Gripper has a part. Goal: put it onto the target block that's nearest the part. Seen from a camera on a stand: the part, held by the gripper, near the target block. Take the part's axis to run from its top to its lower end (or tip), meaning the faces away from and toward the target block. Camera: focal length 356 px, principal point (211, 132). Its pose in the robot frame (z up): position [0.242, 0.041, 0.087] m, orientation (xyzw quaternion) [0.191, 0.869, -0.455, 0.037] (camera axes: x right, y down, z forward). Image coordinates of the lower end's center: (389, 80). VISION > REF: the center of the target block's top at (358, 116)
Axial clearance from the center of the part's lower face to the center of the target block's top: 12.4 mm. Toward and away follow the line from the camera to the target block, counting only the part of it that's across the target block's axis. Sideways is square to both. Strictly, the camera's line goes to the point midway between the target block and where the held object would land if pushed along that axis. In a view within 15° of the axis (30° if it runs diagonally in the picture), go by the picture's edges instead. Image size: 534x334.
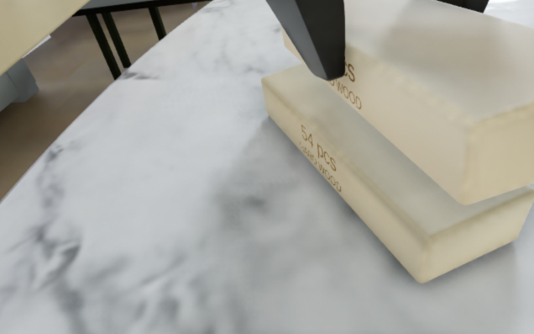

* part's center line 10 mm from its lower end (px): (389, 40)
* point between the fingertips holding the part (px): (386, 58)
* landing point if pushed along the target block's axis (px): (387, 123)
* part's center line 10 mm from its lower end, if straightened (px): (392, 40)
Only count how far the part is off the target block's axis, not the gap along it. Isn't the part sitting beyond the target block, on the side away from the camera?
No
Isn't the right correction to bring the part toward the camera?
No
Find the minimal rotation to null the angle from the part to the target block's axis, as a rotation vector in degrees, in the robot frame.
[-4, -1, 0]
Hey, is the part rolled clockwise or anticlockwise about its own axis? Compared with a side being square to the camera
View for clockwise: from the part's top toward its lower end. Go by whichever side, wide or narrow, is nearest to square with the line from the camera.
anticlockwise
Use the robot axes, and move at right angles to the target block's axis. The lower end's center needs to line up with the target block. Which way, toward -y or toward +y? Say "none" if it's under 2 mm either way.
-y
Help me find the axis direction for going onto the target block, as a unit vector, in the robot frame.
[0.00, 0.00, -1.00]
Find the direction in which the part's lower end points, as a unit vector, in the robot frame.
[-0.01, 0.06, -1.00]
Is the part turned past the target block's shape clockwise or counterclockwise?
clockwise
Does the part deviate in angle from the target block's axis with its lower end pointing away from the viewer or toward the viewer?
toward
